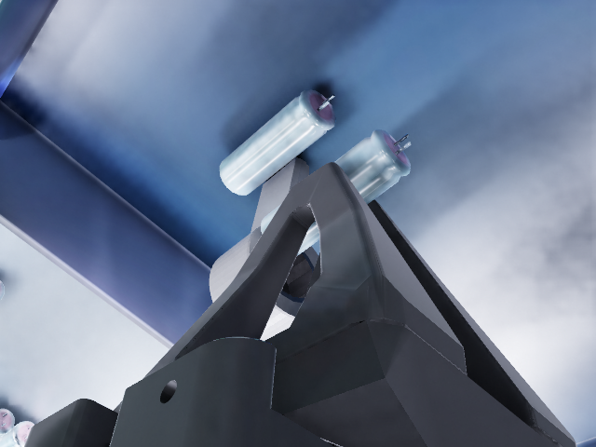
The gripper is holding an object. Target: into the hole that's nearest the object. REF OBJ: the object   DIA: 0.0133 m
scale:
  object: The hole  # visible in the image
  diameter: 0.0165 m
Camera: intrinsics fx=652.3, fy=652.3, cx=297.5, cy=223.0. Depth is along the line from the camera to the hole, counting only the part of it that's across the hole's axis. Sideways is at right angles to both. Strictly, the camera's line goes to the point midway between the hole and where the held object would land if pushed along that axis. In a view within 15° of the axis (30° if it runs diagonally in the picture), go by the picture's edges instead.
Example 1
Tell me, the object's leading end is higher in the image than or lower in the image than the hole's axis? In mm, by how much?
9 mm higher
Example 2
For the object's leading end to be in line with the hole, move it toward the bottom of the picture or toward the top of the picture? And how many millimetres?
9 mm down
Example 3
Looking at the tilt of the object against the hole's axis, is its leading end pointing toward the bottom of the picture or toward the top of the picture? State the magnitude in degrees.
1 degree down
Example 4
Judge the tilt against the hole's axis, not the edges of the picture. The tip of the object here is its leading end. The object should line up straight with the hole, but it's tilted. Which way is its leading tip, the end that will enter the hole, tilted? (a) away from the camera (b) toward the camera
b
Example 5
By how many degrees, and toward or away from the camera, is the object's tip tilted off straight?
12 degrees, toward the camera.
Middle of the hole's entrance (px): (291, 269)
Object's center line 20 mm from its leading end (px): (332, 197)
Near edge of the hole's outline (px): (275, 281)
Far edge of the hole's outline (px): (305, 258)
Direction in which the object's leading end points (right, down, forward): [-0.73, 0.56, 0.39]
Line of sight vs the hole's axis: 52 degrees
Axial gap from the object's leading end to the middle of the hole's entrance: 2 mm
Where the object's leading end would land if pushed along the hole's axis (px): (272, 242)
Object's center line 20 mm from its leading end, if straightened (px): (327, 202)
